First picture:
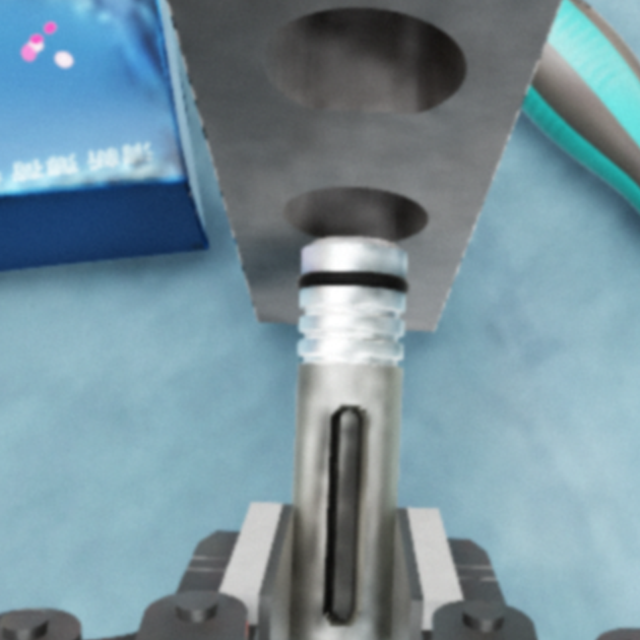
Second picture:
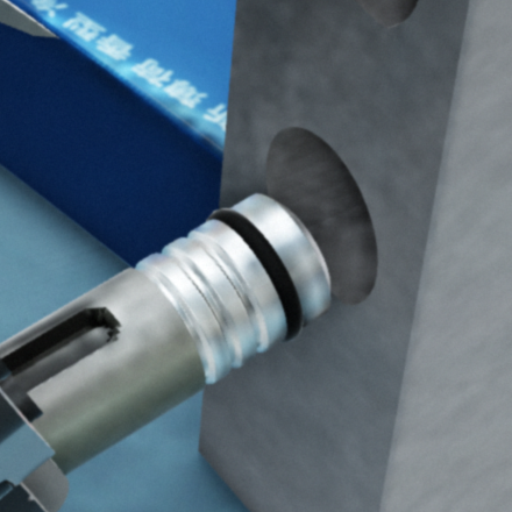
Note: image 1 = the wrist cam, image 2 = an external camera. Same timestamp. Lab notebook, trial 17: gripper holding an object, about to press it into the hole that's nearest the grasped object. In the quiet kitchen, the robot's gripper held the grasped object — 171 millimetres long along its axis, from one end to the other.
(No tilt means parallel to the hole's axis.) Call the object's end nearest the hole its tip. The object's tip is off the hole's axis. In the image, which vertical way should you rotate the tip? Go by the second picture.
Down
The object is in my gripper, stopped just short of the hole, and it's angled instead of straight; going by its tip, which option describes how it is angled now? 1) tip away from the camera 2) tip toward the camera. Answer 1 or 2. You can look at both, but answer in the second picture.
2
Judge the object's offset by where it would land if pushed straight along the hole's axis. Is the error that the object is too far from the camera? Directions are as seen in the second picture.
Yes
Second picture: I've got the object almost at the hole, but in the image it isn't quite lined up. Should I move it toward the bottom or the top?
top
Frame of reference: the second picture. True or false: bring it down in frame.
False
